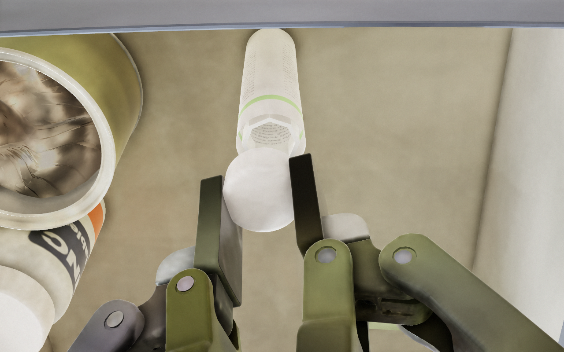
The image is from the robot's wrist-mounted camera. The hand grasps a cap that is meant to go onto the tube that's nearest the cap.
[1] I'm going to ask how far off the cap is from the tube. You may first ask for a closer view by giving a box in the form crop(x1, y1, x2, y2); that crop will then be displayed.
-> crop(190, 100, 330, 240)
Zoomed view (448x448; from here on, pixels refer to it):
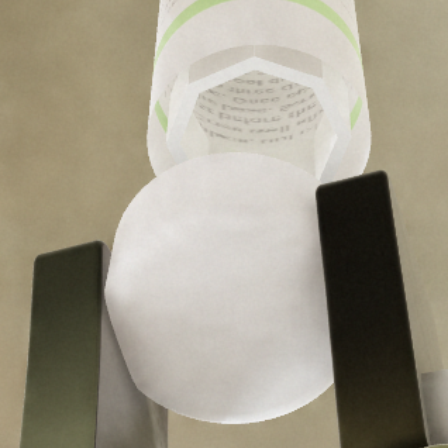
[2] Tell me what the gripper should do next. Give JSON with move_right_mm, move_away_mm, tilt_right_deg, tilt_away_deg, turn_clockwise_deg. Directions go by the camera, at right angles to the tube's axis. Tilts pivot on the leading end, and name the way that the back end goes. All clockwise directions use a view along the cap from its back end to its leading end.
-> {"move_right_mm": 2.1, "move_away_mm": -5.5, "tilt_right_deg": 1, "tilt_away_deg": 5, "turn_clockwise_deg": 0}
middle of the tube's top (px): x=259, y=140
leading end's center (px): x=235, y=258
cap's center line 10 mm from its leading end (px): x=232, y=305
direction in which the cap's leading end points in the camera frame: [0.00, -0.44, 0.90]
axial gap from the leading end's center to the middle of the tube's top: 15.0 mm
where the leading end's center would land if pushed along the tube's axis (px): x=238, y=185
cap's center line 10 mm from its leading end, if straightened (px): x=234, y=313
